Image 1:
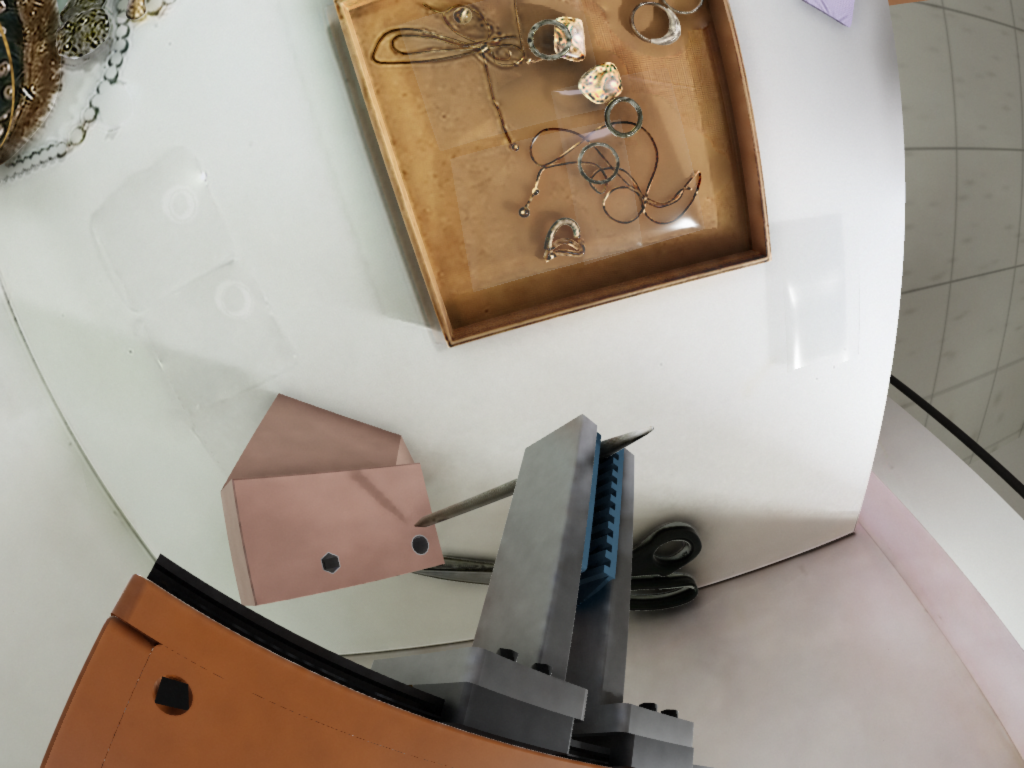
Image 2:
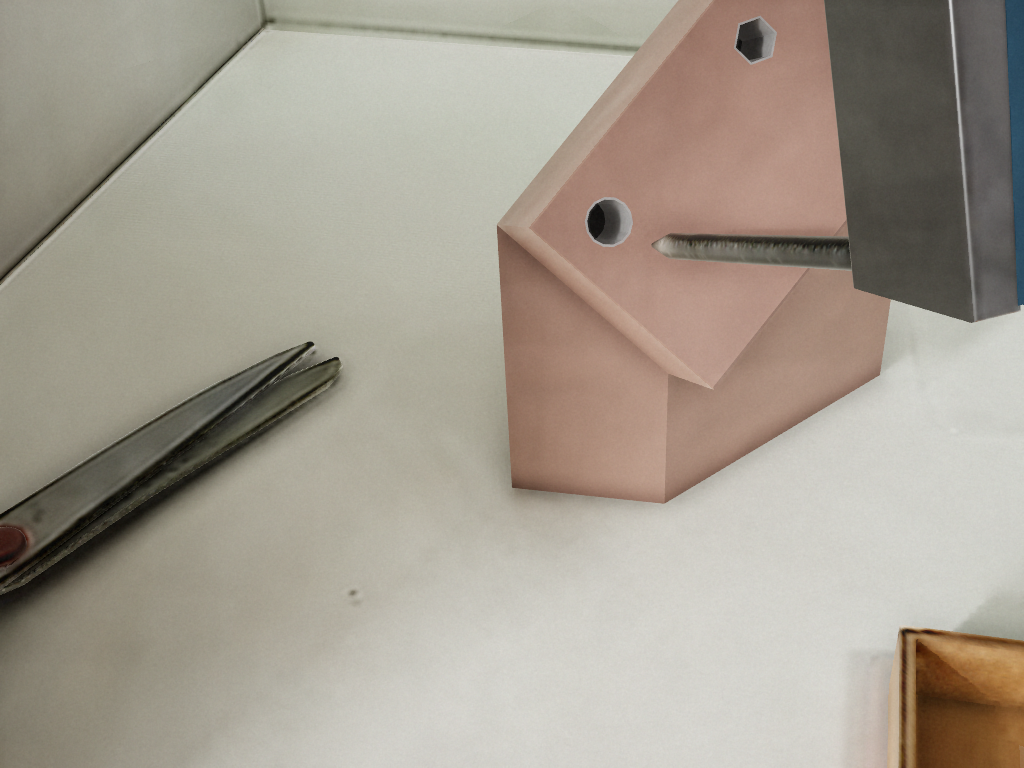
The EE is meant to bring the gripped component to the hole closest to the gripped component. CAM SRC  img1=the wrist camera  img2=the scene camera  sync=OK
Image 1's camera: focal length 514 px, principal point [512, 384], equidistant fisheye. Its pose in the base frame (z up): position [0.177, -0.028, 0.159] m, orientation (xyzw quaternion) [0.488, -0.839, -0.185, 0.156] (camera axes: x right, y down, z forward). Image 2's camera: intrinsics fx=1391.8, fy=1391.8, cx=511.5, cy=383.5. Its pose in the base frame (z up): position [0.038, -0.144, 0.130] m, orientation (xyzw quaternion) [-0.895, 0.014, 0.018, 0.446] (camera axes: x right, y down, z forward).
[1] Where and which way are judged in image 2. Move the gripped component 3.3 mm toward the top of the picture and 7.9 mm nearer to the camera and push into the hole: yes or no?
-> No. Swing the gripped component's rear end 3° nearer to the camera, pivoting on its leading end. Then make that move, and slide it straight in.
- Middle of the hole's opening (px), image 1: [420, 544]
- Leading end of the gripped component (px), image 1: [415, 525]
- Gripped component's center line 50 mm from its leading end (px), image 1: [483, 499]
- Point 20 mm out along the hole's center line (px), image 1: [446, 538]
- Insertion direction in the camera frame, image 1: [-0.66, 0.37, 0.66]
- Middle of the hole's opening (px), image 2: [609, 222]
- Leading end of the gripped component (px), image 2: [653, 245]
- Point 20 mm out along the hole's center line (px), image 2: [647, 224]
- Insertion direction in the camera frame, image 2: [-0.25, -0.13, 0.96]
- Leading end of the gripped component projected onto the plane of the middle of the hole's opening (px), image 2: [649, 244]
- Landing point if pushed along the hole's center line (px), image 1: [412, 526]
